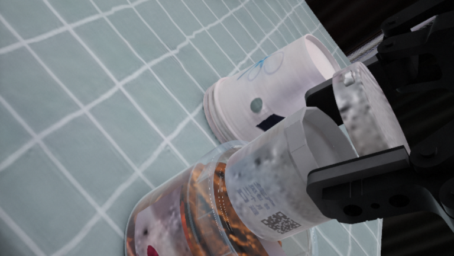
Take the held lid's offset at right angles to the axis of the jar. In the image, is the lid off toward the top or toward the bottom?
Top

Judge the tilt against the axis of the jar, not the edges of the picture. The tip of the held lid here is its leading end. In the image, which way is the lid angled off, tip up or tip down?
Tip up

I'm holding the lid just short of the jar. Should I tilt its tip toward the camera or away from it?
Away from the camera.

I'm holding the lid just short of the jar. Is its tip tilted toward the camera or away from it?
Toward the camera.

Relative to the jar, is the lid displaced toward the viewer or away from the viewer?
Toward the viewer
